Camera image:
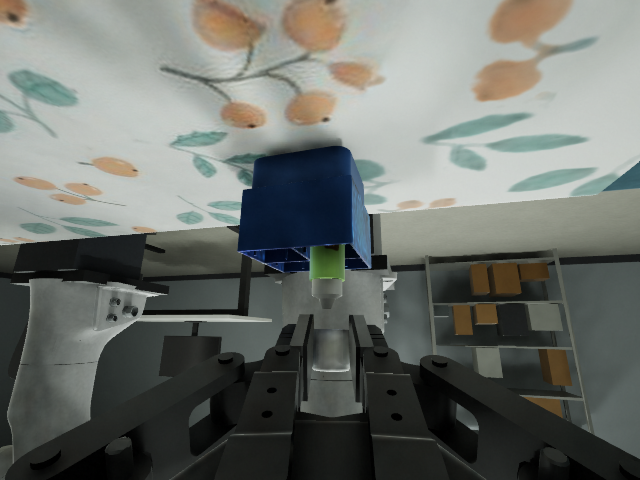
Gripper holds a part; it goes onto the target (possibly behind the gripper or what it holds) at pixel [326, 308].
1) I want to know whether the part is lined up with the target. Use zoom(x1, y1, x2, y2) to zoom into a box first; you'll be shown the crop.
zoom(280, 300, 380, 400)
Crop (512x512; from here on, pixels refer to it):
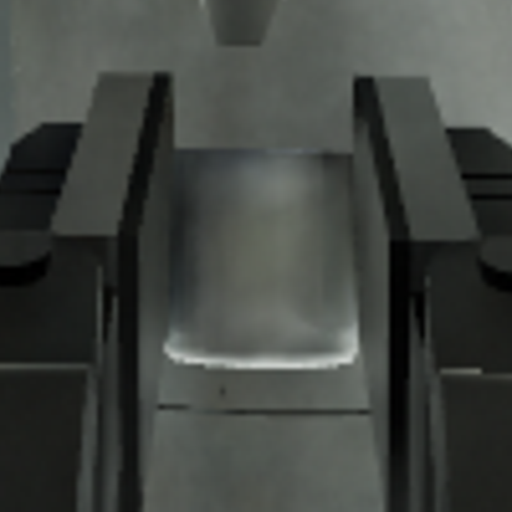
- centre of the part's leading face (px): [261, 152]
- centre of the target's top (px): [240, 44]
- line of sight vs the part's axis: 88 deg
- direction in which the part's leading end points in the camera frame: [0.01, -0.95, 0.30]
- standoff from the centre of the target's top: 9.9 mm
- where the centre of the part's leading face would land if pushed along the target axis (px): [262, 46]
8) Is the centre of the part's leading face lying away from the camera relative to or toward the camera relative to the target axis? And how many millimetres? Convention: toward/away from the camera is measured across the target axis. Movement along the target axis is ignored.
Hard to tell from this view: somewhere between 18.0 mm toward and 10.0 mm away. I'd look again from closer, or from another side.
